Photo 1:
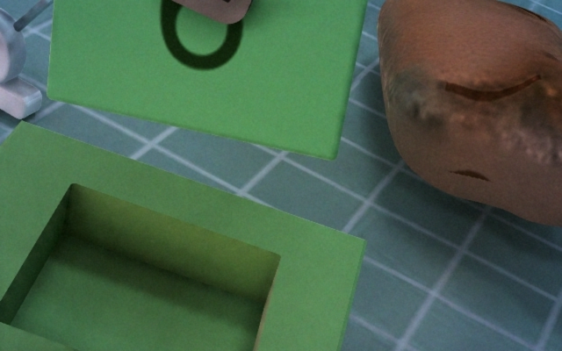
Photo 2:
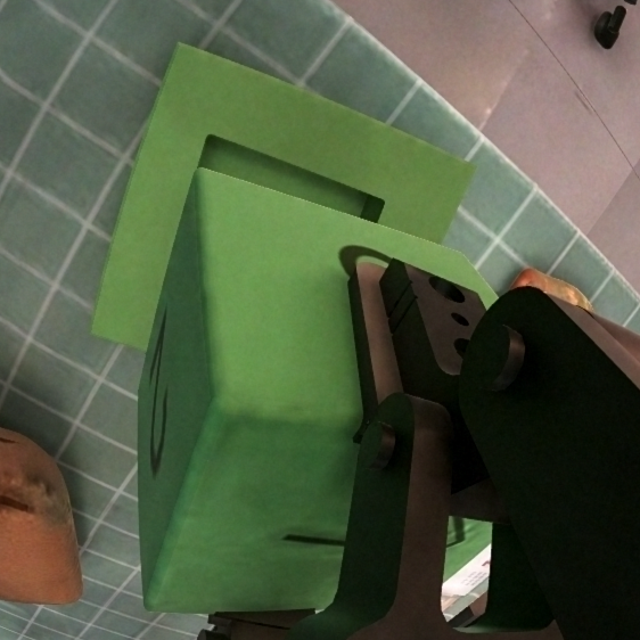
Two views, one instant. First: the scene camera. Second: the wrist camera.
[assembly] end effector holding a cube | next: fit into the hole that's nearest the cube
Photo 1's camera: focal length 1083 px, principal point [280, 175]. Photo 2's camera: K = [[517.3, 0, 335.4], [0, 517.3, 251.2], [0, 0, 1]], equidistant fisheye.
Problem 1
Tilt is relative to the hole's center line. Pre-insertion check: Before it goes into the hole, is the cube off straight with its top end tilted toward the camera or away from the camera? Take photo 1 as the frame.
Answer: Its top end is tilted 11° away from the camera.
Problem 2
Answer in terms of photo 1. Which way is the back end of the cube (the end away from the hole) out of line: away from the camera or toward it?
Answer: Away from the camera
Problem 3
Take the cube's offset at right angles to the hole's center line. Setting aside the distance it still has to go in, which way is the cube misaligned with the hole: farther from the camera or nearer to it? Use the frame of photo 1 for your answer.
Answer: Nearer
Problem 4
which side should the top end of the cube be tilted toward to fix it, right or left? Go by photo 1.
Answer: right
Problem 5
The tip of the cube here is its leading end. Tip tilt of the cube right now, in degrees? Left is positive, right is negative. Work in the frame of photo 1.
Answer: -6°
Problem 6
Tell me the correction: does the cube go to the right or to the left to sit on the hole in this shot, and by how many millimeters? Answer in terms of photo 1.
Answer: To the left, 4 millimeters
